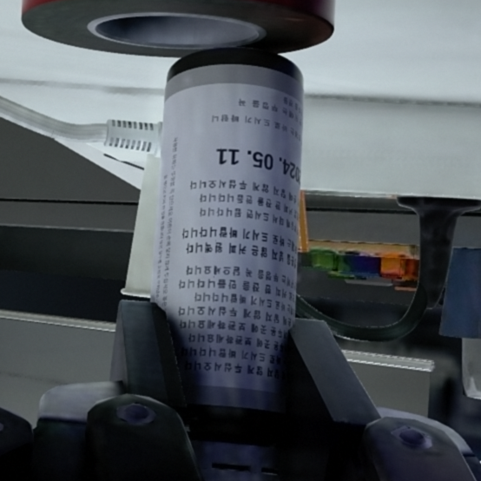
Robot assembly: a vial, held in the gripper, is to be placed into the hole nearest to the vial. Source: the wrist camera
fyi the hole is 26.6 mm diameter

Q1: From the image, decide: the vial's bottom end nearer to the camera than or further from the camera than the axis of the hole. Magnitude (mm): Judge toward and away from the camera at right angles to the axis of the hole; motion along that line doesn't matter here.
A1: further, 8 mm
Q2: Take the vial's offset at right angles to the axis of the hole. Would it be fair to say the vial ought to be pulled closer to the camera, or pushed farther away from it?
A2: pulled
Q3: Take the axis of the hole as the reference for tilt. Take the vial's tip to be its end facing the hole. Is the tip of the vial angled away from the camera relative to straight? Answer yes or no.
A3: yes
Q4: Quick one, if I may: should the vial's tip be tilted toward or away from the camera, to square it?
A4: Toward
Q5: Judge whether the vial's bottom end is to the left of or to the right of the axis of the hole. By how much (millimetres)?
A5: right, 10 mm
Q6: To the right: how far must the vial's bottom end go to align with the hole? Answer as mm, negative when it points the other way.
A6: -10
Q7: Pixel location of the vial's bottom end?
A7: (235, 72)
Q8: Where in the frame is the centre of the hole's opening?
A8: (176, 32)
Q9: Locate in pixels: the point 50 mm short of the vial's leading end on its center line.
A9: (218, 356)
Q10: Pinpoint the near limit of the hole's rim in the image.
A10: (174, 15)
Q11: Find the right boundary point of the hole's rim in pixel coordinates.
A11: (257, 35)
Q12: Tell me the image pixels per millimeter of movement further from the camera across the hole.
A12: 1.2
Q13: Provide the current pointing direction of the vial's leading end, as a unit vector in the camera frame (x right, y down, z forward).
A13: [0.08, -0.98, 0.20]
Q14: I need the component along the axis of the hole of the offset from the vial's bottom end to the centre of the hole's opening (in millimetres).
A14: 5 mm
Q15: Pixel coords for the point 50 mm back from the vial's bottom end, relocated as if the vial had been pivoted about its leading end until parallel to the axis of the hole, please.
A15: (217, 357)
